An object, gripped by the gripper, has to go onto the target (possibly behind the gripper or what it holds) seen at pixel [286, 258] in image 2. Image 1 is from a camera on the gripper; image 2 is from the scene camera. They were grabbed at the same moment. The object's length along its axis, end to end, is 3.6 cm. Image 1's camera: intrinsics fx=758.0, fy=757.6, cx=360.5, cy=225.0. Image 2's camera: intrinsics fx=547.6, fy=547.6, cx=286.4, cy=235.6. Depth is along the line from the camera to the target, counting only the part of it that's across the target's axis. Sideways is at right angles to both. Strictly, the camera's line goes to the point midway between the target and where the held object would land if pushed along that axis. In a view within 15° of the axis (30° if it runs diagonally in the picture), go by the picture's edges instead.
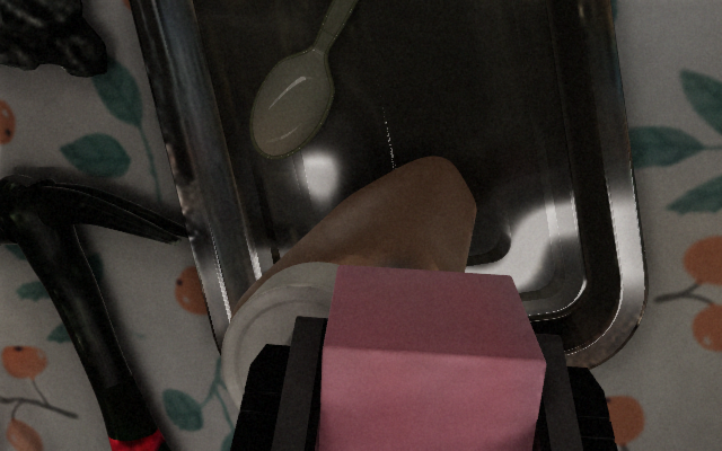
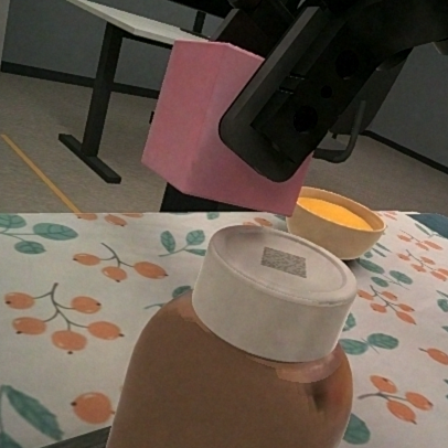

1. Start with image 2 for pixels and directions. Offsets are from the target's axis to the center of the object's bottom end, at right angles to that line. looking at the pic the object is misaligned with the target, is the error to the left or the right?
to the left

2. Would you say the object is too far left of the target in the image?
Yes

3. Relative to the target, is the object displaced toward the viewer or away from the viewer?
Away from the viewer

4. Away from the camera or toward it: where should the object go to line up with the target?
Toward it

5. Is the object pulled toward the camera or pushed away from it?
pushed

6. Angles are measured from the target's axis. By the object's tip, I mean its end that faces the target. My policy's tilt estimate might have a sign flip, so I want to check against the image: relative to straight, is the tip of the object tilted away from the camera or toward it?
The tip is tilted toward the camera.
